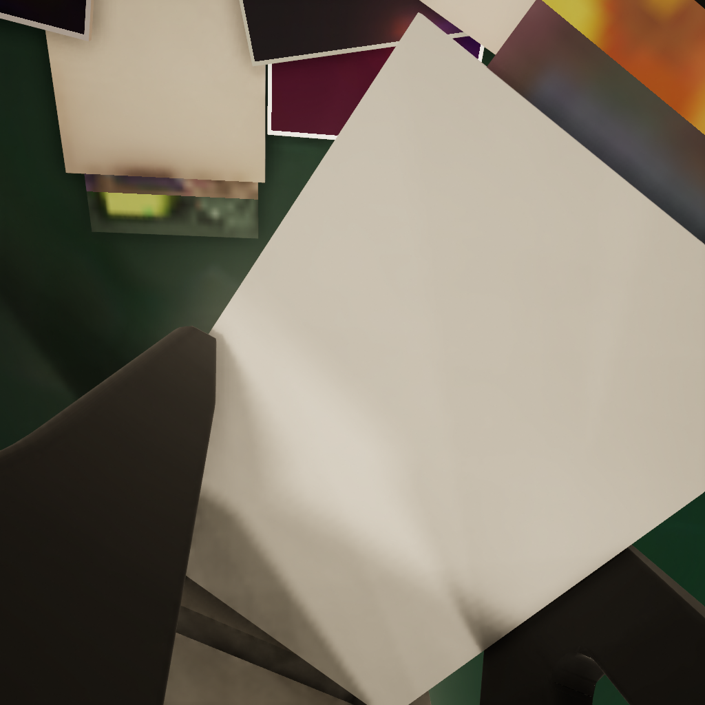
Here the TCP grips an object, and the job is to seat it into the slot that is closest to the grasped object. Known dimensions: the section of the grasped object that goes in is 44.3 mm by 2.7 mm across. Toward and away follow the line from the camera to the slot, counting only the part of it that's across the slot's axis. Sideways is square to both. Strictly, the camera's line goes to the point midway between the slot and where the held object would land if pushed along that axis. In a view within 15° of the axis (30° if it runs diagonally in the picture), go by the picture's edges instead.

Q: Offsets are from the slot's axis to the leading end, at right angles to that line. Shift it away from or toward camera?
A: Away
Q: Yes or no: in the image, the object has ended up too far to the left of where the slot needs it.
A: Yes
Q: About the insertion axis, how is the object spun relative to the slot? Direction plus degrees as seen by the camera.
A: CW 16.6°
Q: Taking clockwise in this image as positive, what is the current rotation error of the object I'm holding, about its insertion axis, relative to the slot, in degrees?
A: +16.6°
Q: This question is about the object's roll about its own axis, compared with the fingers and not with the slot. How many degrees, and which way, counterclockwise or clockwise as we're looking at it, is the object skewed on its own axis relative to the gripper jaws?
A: 15.9 degrees clockwise
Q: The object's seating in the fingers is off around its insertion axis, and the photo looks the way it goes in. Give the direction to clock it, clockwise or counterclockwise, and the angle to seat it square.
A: counterclockwise, 15.9°
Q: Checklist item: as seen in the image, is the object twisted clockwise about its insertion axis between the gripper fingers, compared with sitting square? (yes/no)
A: Yes
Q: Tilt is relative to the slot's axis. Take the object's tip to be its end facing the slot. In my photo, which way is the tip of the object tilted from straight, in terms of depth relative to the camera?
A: Away from the camera
